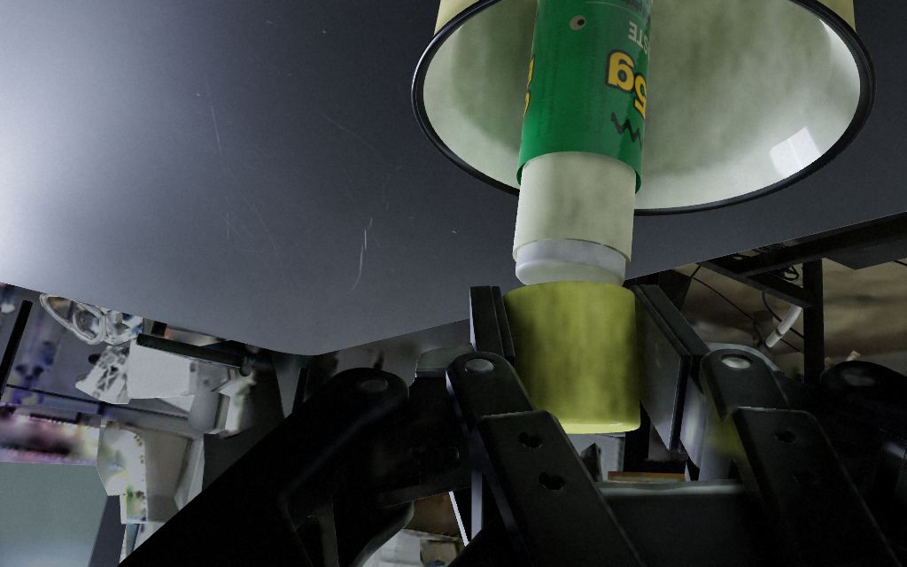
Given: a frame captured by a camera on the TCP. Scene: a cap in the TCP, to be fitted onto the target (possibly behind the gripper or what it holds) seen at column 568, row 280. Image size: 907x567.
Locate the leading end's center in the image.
[567, 298]
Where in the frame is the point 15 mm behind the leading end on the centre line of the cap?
[569, 362]
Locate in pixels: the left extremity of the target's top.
[514, 275]
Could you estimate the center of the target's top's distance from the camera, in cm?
16.8 cm
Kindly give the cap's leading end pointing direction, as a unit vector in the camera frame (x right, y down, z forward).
[0.01, -0.96, 0.27]
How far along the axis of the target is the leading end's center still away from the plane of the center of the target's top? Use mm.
3.5 mm
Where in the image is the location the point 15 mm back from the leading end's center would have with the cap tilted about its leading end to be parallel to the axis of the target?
[561, 361]
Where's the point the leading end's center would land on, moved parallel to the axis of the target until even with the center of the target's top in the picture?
[568, 284]
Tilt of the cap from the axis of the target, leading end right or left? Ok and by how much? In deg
7° left
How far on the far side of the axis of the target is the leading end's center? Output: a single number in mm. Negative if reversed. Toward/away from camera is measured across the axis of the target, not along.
2.4
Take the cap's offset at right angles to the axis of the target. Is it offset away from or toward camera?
Away
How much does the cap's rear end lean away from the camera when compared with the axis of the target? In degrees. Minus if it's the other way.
3
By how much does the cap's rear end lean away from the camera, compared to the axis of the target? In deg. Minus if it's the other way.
3
